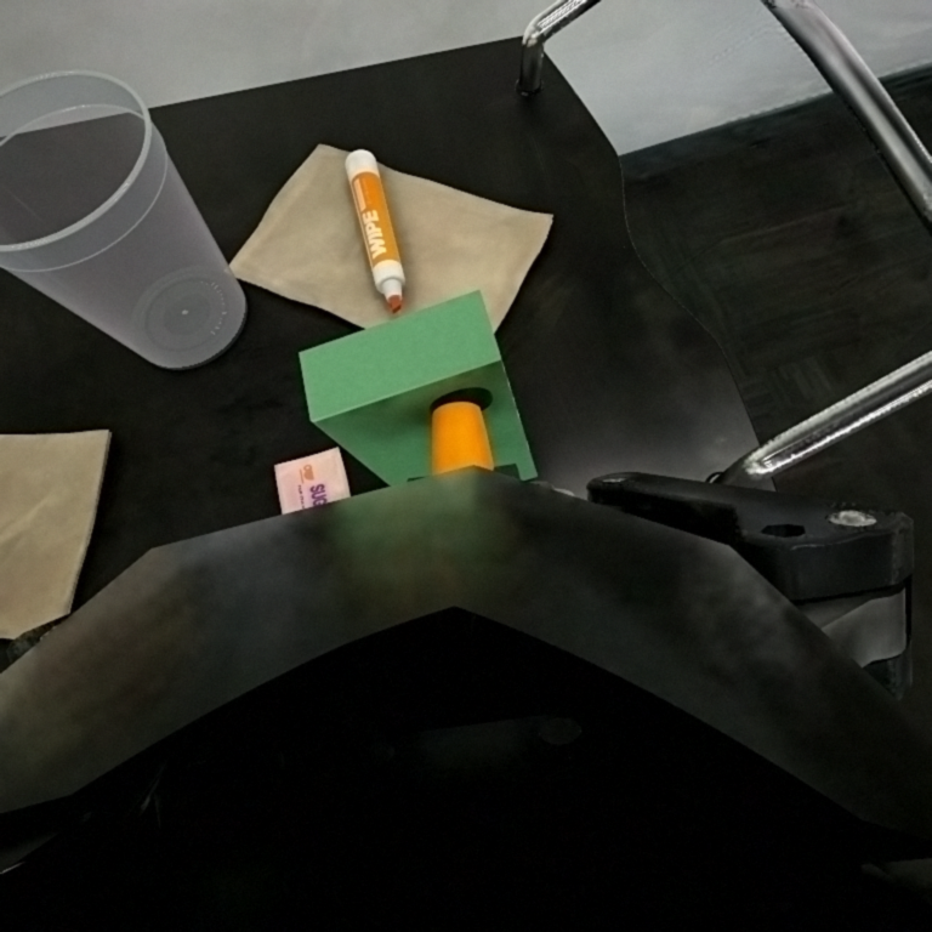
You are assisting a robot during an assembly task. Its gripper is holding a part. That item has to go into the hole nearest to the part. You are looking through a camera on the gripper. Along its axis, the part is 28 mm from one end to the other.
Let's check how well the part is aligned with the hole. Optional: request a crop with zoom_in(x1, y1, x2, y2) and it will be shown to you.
zoom_in(350, 370, 500, 520)
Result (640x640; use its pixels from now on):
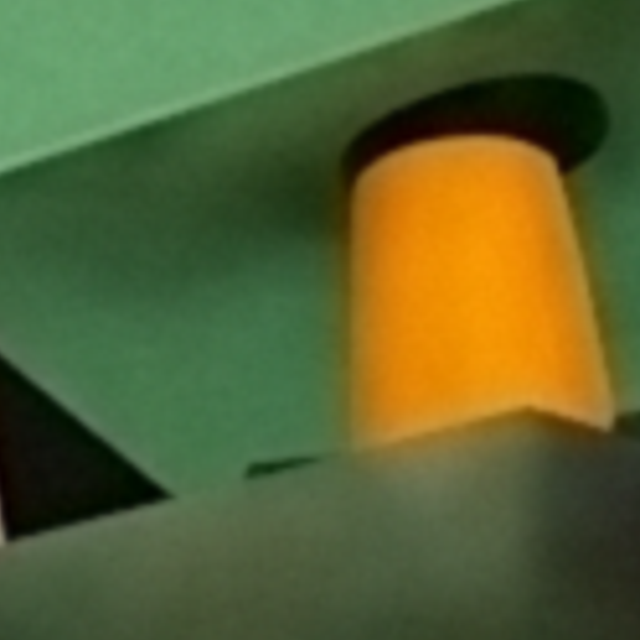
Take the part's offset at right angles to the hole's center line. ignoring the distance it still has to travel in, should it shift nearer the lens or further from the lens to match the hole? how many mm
further from the lens, 3.7 mm
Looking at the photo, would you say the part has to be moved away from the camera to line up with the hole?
Yes
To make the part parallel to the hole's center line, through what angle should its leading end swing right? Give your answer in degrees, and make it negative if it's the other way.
-8
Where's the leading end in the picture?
[454, 175]
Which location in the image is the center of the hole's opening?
[475, 149]
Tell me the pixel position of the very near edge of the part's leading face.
[442, 133]
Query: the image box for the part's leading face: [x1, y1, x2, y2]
[351, 131, 557, 216]
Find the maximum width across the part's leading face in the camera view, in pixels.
207 px
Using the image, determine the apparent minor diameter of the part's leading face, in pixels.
82 px
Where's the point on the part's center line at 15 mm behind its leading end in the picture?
[477, 370]
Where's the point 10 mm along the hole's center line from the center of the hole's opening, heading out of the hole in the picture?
[508, 268]
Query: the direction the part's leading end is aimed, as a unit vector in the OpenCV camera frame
[-0.11, -0.95, 0.30]
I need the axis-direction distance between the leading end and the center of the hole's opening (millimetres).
3.4 mm
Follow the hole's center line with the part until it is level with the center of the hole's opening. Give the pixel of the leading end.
[443, 134]
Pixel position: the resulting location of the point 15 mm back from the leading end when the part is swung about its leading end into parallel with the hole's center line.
[505, 362]
